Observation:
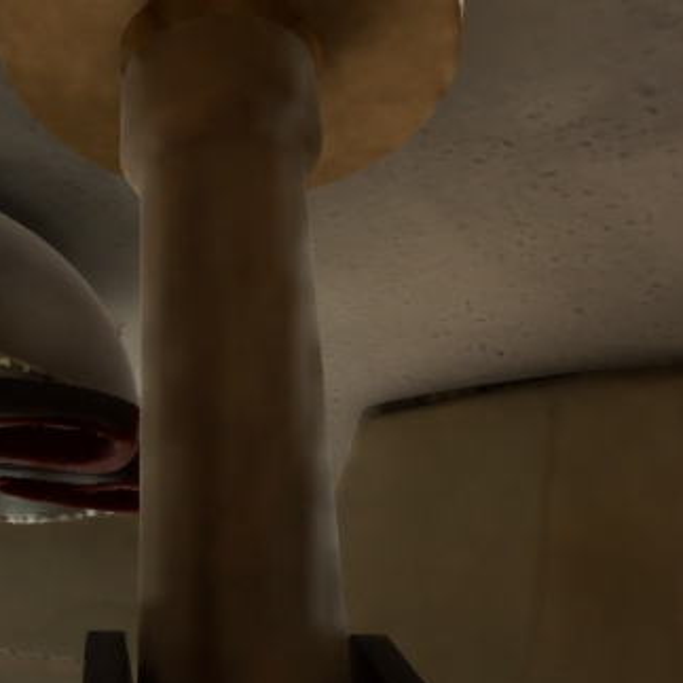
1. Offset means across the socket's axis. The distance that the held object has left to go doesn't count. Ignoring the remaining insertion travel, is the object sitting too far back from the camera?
No.
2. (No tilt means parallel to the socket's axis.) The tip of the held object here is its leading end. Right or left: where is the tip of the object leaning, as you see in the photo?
left
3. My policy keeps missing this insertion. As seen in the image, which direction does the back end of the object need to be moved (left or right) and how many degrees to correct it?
Left, 8.3 degrees
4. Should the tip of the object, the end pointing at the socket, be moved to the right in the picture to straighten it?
Yes
